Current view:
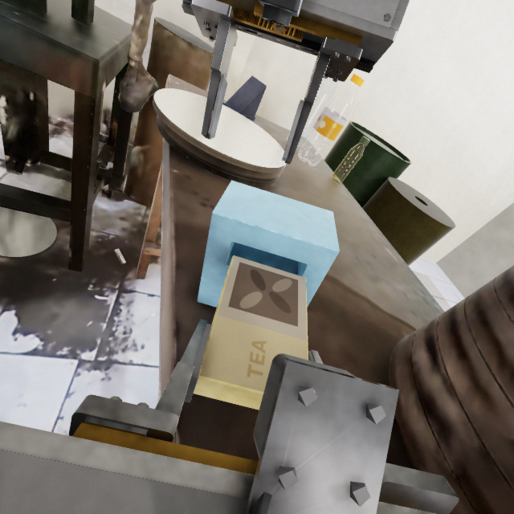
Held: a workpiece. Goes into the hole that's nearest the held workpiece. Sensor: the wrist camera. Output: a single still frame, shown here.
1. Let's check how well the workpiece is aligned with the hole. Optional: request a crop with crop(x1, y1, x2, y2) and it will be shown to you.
crop(120, 160, 370, 410)
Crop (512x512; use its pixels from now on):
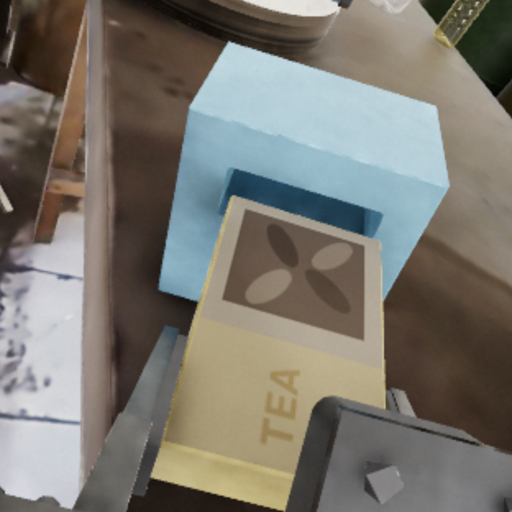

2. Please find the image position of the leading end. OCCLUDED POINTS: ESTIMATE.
[299, 236]

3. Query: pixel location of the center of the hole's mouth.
[298, 213]

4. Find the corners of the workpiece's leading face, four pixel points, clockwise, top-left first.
[232, 192], [382, 239], [359, 275], [218, 232]

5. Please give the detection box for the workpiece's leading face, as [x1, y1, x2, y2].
[218, 192, 382, 275]

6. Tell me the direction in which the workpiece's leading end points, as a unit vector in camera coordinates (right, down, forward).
[0.12, -0.65, 0.75]

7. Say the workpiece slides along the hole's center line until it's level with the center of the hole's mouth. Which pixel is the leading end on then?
[301, 223]

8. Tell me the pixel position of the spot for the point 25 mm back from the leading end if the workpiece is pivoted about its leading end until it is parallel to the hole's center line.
[290, 284]

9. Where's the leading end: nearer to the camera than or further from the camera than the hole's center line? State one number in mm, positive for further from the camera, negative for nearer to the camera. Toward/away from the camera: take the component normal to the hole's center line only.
4

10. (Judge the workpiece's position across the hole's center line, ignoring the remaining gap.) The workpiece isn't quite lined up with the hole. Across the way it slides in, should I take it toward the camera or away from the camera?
toward

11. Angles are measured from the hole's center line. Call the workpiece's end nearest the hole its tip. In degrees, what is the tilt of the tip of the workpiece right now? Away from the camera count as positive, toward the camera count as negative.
-3°

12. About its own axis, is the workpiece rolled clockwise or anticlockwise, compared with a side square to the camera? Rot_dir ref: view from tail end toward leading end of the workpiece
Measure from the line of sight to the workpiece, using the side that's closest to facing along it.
Clockwise

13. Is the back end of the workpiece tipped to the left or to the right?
right

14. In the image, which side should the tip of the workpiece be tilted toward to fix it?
Right

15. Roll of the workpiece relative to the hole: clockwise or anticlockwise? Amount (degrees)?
Clockwise, 3 degrees

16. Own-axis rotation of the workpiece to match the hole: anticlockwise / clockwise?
Anticlockwise
